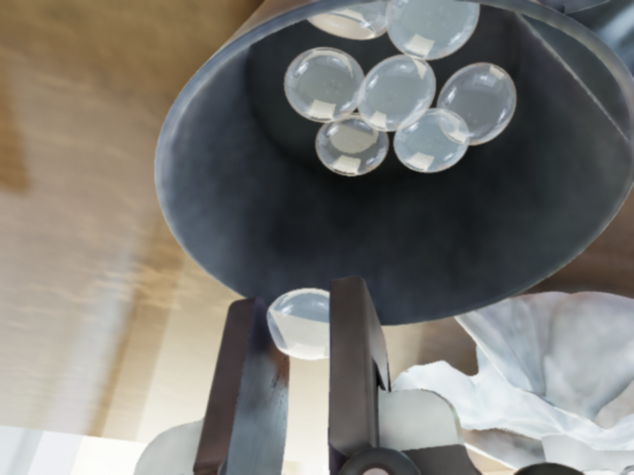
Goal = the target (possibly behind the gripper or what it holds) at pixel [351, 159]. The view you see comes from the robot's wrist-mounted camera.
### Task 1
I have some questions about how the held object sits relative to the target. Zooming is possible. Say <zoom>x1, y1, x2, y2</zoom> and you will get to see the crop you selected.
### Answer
<zoom>120, 140, 450, 470</zoom>
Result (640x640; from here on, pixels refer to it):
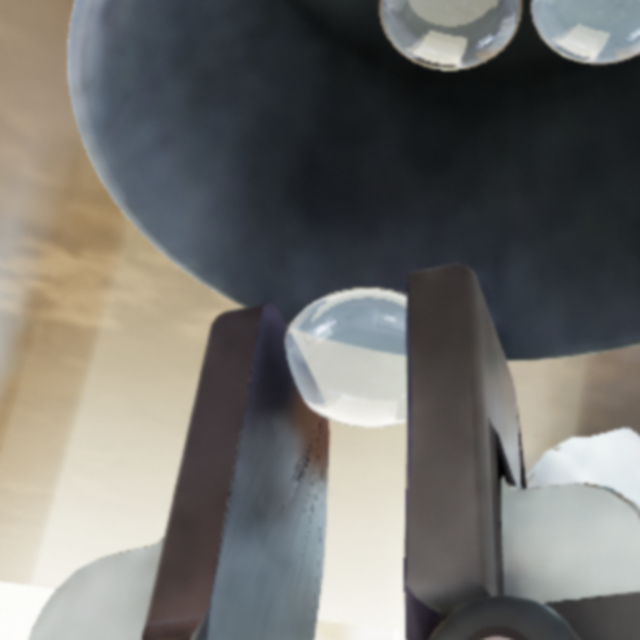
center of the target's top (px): [450, 39]
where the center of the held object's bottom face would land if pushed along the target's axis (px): [387, 77]

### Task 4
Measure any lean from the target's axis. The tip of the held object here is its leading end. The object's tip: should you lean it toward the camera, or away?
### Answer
toward
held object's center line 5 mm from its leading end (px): [368, 369]
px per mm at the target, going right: 7.6

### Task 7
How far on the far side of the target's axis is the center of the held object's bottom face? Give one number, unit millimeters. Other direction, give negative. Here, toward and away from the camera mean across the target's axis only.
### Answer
7.5

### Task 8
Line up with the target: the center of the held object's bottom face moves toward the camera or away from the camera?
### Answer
toward
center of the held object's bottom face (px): [370, 335]
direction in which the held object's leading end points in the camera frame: [0.03, -0.63, 0.78]
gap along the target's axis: 41.0 mm
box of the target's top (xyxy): [406, 6, 493, 70]
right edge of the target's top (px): [493, 40]
